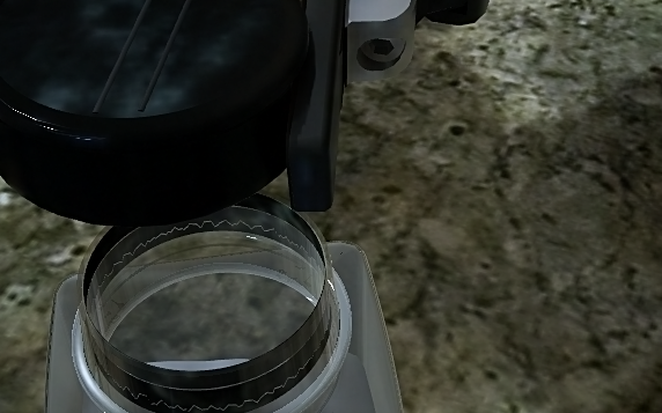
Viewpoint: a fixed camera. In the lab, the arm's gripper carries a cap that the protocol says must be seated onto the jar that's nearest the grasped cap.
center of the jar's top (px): [205, 272]
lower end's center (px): [153, 116]
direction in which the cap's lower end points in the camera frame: [-0.05, 0.72, 0.69]
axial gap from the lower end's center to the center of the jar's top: 36.4 mm
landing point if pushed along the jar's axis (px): [177, 254]
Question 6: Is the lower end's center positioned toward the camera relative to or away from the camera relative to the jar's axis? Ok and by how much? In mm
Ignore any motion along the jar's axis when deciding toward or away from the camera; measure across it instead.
away, 5.9 mm
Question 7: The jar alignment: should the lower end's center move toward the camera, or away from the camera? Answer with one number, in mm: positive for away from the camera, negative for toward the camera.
-5.9
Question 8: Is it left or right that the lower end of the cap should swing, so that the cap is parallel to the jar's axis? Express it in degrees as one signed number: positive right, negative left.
1
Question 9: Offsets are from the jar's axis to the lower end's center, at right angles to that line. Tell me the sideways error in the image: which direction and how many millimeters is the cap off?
Left, 4.7 mm
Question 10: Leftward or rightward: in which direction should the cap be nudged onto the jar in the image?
Rightward
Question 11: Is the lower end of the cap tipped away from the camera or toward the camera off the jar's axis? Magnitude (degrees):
toward, 2°
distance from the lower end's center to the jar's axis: 7.6 mm
